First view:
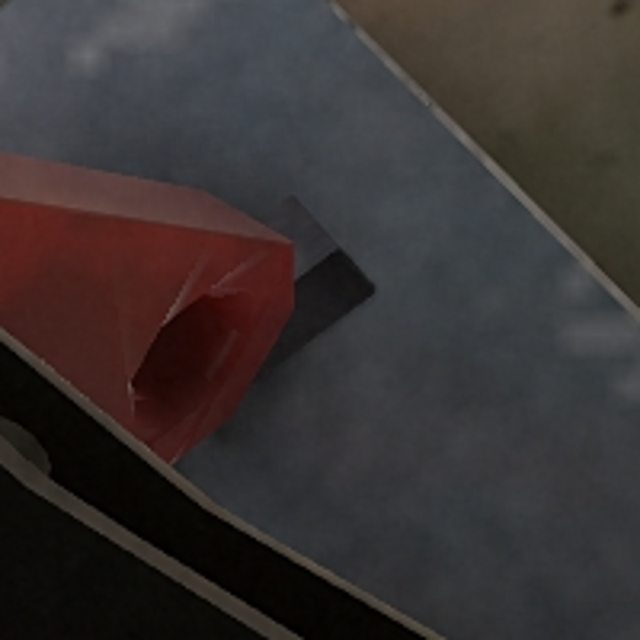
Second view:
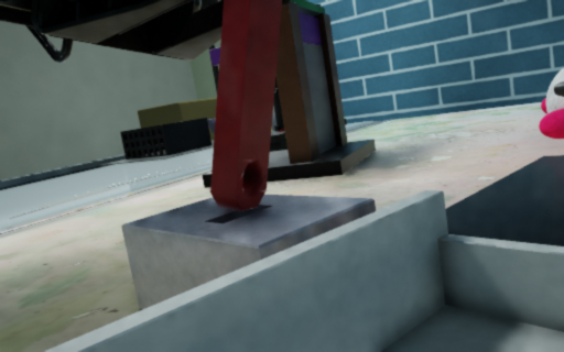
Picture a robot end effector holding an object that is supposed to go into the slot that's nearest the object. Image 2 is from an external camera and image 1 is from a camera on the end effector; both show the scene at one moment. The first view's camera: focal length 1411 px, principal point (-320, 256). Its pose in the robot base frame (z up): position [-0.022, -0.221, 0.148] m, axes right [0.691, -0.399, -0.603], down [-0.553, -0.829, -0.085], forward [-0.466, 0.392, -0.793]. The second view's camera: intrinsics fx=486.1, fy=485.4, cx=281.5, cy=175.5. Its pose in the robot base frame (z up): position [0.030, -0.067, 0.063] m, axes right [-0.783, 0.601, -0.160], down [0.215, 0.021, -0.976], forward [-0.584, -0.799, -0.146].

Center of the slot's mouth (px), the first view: (226, 324)
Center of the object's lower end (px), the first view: (218, 332)
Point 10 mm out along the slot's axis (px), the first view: (186, 318)
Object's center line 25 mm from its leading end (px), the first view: (18, 317)
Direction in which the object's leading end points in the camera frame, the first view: [0.78, 0.07, 0.62]
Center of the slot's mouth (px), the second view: (239, 213)
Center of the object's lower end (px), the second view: (238, 206)
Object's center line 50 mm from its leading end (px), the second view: (250, 47)
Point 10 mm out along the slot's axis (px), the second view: (233, 182)
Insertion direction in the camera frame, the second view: [0.16, 0.98, 0.15]
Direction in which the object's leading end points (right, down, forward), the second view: [-0.09, 0.99, 0.12]
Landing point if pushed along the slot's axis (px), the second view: (239, 213)
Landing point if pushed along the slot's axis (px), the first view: (226, 333)

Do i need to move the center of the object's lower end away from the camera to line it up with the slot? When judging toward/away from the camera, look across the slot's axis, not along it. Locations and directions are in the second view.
No

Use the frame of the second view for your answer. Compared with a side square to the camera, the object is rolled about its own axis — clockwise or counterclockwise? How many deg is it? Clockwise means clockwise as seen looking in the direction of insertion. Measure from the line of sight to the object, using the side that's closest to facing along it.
Clockwise, 30.5°

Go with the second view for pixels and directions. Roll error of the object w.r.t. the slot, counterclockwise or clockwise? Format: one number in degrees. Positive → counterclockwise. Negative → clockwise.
20.0

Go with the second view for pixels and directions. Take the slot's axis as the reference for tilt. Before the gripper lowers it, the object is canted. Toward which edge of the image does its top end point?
Right

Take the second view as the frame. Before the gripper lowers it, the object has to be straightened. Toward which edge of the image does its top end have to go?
Left
